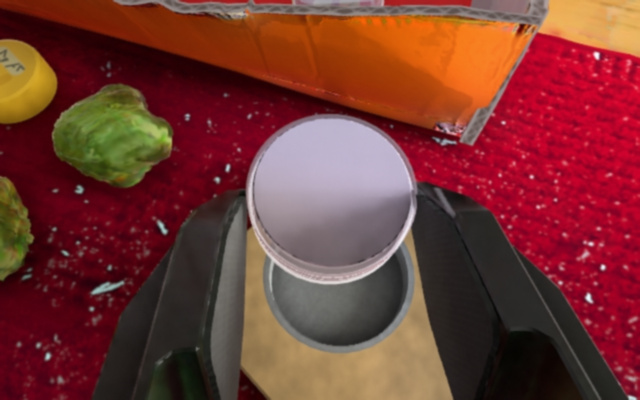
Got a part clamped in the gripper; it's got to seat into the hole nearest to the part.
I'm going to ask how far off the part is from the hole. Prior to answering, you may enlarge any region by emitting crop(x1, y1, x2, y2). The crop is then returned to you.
crop(150, 80, 470, 400)
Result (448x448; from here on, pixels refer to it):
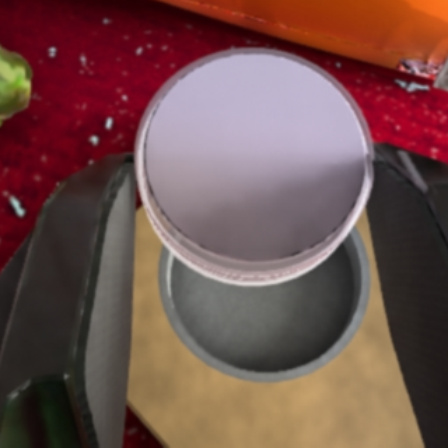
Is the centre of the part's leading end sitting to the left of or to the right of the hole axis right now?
left
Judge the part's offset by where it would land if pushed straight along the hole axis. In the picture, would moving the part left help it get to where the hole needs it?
No
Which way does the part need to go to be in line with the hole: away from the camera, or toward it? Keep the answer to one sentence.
It needs to go toward the camera.
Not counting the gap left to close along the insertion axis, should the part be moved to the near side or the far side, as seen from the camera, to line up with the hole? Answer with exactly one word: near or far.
near
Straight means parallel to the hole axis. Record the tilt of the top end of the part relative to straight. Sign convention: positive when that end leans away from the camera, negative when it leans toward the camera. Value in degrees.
-3°
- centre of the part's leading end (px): (250, 178)
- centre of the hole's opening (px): (264, 270)
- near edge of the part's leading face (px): (229, 285)
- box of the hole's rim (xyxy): [167, 180, 361, 372]
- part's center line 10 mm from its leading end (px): (254, 158)
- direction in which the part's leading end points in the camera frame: [-0.04, 0.34, 0.94]
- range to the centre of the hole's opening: 13.7 cm
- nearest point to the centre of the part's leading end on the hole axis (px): (275, 230)
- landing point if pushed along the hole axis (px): (244, 227)
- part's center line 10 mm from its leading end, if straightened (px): (253, 155)
